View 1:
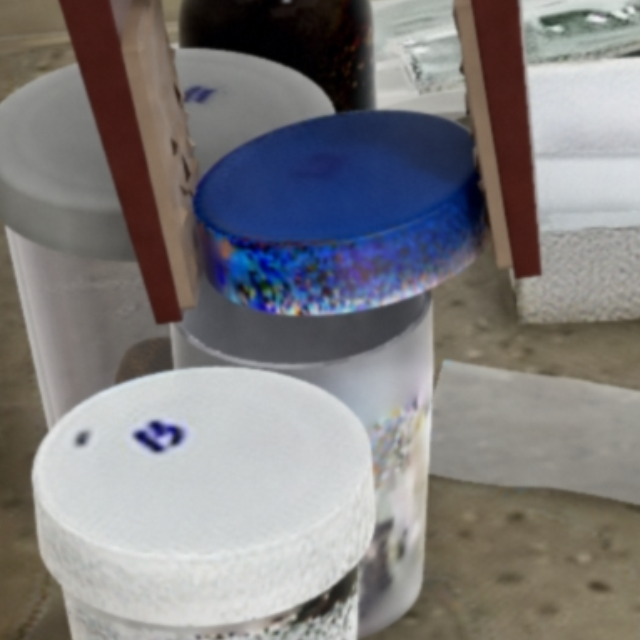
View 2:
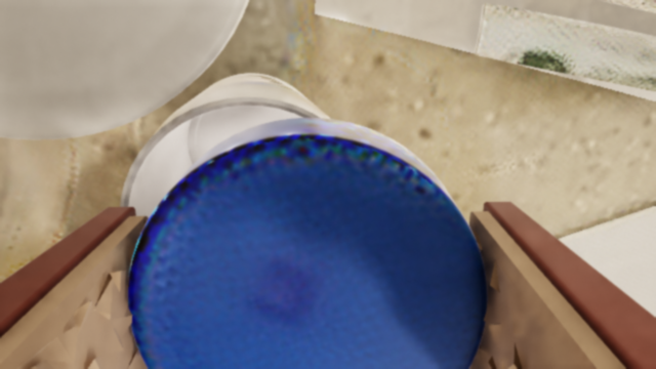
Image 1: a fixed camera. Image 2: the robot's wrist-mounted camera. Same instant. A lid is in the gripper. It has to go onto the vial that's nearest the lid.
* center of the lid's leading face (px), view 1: [350, 242]
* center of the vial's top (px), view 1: [300, 296]
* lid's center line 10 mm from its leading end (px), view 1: [337, 177]
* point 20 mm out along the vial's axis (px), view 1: [292, 169]
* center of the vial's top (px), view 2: [251, 224]
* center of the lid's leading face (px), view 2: [310, 272]
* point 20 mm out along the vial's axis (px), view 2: [250, 296]
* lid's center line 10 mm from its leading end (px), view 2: [307, 312]
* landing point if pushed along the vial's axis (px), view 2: [303, 239]
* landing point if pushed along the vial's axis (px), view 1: [353, 306]
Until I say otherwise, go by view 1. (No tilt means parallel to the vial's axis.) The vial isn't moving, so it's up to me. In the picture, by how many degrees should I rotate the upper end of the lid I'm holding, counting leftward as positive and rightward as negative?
-7°
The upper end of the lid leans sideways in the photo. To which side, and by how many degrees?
Left, 7°
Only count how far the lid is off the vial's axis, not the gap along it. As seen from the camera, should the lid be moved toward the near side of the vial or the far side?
far
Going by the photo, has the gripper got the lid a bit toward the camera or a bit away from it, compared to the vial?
A bit toward the camera, 3 mm.
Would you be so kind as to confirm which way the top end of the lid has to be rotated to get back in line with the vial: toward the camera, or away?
Toward
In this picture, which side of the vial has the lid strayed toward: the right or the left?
It has strayed toward the right.
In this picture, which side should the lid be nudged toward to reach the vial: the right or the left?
It should be nudged toward the left.
